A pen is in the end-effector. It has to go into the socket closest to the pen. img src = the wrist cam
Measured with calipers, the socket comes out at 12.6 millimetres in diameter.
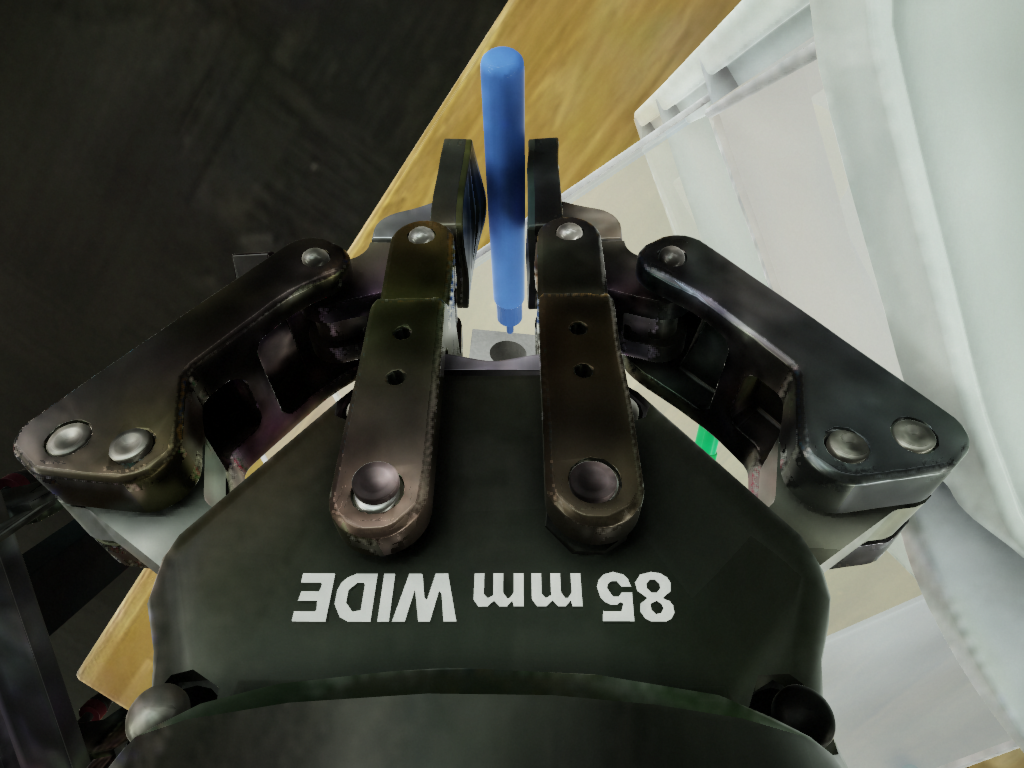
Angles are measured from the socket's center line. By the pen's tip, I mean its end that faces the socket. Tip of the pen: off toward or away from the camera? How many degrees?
Away, 14.9°

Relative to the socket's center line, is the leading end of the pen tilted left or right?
Right

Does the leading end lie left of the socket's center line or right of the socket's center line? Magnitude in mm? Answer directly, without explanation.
Left, 0.3 mm

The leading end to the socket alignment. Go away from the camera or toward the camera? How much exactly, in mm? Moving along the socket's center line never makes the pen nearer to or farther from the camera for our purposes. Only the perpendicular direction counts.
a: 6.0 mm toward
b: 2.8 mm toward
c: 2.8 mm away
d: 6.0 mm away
b
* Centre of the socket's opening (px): (508, 353)
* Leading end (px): (510, 332)
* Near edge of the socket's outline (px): (506, 366)
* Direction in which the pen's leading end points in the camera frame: [0.01, 0.47, 0.88]
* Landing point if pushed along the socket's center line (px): (508, 347)
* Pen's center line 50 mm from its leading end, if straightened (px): (527, 198)
